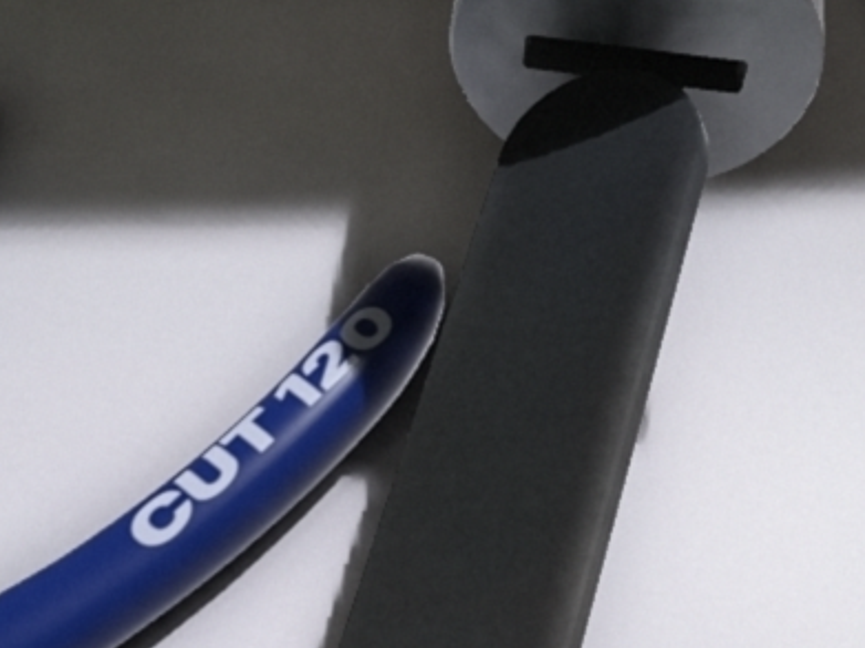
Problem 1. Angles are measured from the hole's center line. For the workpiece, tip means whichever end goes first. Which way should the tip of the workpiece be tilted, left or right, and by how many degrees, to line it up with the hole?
Left, 10.0 degrees
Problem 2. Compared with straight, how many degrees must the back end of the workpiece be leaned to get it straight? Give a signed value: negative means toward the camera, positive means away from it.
-8.8°
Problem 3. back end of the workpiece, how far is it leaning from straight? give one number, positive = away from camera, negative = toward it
+8.8°
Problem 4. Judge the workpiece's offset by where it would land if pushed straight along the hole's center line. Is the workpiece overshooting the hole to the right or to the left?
left
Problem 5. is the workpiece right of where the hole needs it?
no
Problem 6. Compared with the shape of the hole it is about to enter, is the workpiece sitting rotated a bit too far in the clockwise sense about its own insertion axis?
No
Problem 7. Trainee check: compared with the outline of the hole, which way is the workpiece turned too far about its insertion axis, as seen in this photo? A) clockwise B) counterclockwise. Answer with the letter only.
B
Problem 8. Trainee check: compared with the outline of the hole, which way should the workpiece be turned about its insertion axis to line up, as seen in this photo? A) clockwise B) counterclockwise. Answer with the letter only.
A
